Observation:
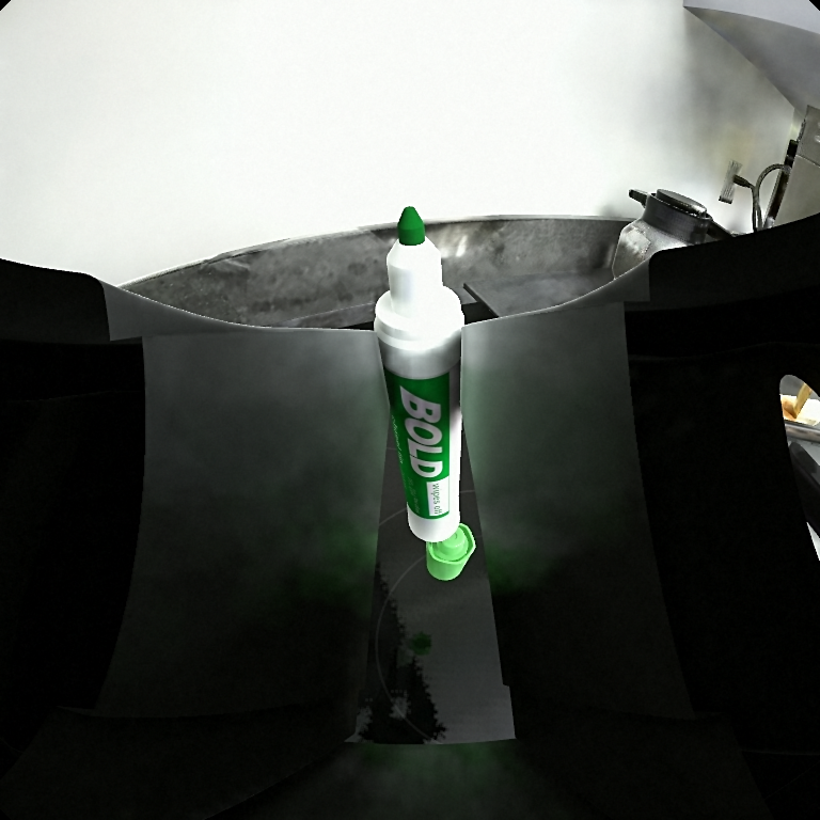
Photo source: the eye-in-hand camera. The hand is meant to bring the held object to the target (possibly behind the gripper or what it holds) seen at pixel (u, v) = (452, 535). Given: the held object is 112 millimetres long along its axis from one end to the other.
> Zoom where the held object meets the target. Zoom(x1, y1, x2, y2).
zoom(370, 450, 500, 580)
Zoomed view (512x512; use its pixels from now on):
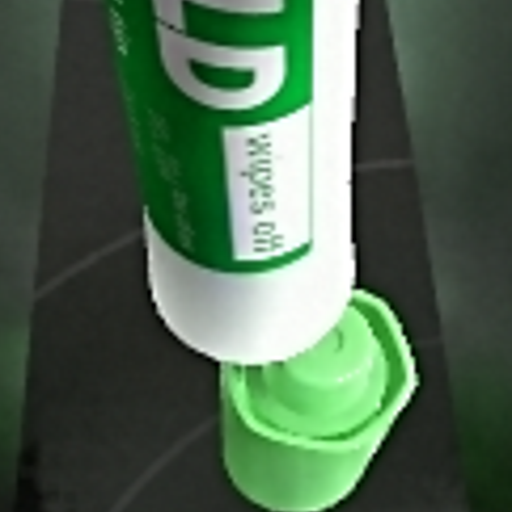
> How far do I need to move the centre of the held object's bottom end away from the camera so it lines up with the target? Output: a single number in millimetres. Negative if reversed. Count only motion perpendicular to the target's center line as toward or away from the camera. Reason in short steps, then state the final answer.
Leading end at [251, 272], target at [324, 339]
Gap along the axis ≈ 2.9 mm
Pushed straight on, it lands at [249, 286]
Its miss has a component of 37.7 px further from the camera
Scale that way ≈ 9.22 px/mm
Offset = 37.7 / 9.22 = 4.1 mm
Answer: -4.1
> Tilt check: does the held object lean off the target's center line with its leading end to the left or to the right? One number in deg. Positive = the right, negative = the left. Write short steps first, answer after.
Leading end at [251, 272]
30 mm back along its center line: [240, 115]
If it were straight, that would be at [279, 91]
The difference has a component of 33.4 px to the left
At about 12.84 px/mm, that's 33.4 / 12.84 = 2.6 mm
Its tail end leans asin(2.6 / 30) = 5° that way, so its leading end points to the right
Answer: +5
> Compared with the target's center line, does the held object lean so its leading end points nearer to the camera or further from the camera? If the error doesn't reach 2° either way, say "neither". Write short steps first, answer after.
If it were straight, the held object would be seen about 29° from end-on
It's seen about 24° from end-on
Its tail end leans 29 - 24 = 5° nearer to the camera, so its leading end points further from the camera
Answer: further
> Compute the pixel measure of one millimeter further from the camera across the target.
9.3
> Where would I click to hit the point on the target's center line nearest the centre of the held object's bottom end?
[327, 325]
